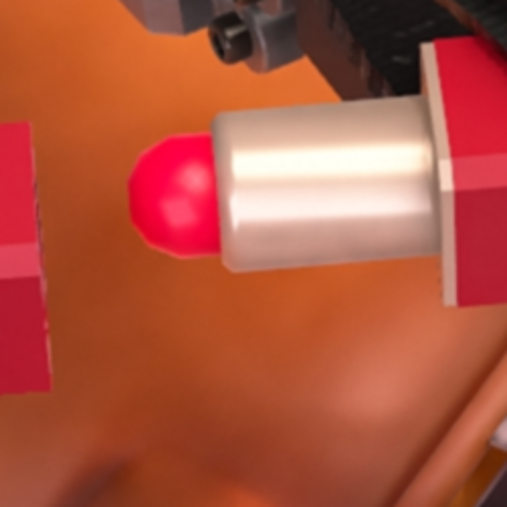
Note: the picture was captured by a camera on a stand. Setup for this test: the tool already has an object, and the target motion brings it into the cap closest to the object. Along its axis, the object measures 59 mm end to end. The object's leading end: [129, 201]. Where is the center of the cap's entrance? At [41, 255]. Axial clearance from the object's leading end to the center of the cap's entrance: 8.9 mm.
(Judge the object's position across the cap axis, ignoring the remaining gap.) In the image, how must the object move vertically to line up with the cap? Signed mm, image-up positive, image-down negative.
-4.5 mm
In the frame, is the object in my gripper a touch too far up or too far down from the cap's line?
up
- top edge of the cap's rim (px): [33, 168]
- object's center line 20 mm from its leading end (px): [334, 183]
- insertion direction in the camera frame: [-1.00, 0.08, -0.02]
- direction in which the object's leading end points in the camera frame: [-1.00, 0.09, -0.02]
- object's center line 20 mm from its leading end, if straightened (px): [334, 184]
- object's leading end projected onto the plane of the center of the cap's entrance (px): [37, 208]
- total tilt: 0 deg
